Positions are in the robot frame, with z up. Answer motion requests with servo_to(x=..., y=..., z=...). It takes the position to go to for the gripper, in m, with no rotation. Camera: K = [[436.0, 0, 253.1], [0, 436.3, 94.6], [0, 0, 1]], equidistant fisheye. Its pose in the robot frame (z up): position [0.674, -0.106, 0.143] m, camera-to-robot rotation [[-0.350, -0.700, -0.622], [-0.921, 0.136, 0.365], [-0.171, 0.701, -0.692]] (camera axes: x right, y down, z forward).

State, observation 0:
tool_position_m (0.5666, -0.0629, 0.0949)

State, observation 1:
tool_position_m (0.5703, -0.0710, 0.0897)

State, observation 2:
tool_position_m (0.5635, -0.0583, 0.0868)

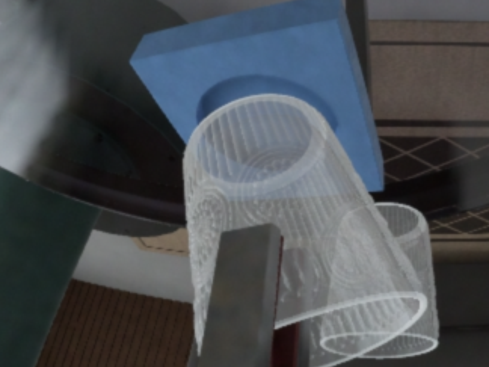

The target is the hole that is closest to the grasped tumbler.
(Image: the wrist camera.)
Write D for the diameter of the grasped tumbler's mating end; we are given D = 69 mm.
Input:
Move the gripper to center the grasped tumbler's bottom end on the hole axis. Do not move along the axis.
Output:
servo_to(x=0.5523, y=-0.0562, z=0.0868)

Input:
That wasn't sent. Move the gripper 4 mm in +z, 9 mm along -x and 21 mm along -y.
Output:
servo_to(x=0.5545, y=-0.0793, z=0.0908)
